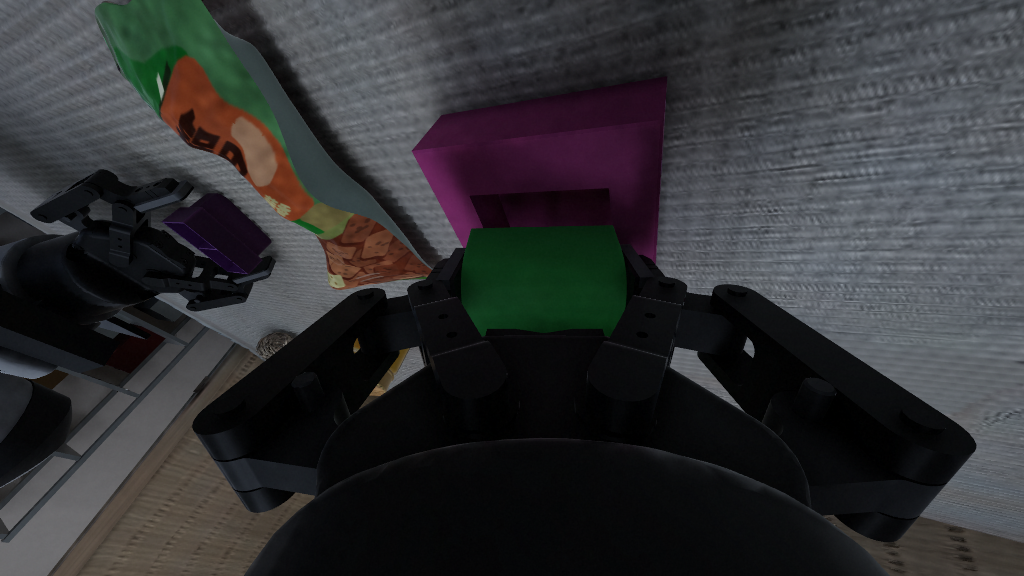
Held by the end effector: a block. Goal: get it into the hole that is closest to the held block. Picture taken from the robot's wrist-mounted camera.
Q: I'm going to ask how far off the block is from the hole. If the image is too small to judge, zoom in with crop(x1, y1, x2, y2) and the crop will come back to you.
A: crop(430, 130, 660, 360)
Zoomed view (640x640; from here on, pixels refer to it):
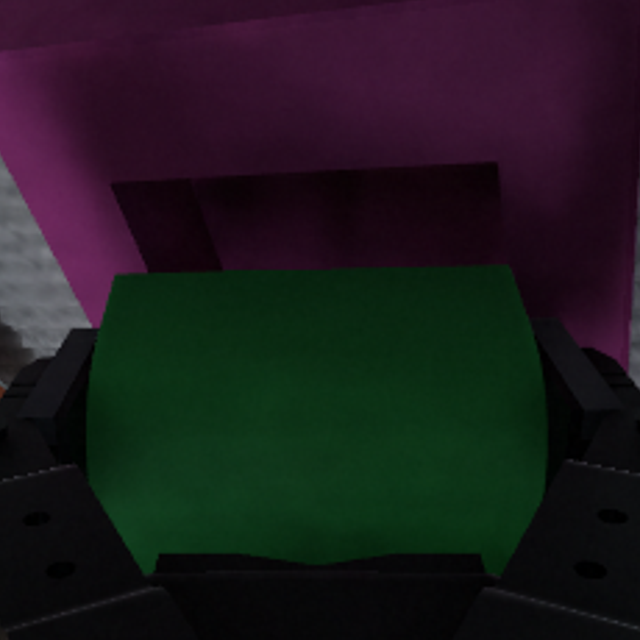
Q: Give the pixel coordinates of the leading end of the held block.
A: (309, 422)
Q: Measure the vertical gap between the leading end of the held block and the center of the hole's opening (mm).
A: 16.9 mm
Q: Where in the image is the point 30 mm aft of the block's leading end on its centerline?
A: (311, 544)
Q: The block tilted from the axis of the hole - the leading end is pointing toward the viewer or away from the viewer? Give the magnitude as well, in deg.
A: away, 16°
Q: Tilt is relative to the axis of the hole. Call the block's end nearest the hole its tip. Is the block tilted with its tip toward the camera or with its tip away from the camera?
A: It's tilted 16° with its tip away from the camera.
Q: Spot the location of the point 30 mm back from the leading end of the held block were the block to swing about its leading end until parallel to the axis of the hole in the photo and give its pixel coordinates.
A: (263, 563)
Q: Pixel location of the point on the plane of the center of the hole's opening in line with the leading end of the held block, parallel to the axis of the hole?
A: (330, 353)
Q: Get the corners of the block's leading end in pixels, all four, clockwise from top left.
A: (113, 273), (510, 264), (467, 542), (155, 542)
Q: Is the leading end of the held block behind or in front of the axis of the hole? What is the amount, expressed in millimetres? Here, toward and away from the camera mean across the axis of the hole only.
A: behind, 8.5 mm
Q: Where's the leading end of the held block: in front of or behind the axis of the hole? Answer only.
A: behind
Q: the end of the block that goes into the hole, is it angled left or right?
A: left
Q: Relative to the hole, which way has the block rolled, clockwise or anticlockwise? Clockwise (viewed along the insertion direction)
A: clockwise
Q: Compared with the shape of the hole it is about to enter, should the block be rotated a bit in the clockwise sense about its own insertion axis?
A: No
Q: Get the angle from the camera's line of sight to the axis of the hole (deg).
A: 47°
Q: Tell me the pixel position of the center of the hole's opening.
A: (326, 320)
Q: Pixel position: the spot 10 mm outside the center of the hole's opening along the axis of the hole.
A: (313, 360)
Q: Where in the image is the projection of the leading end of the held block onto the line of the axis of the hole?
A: (303, 389)
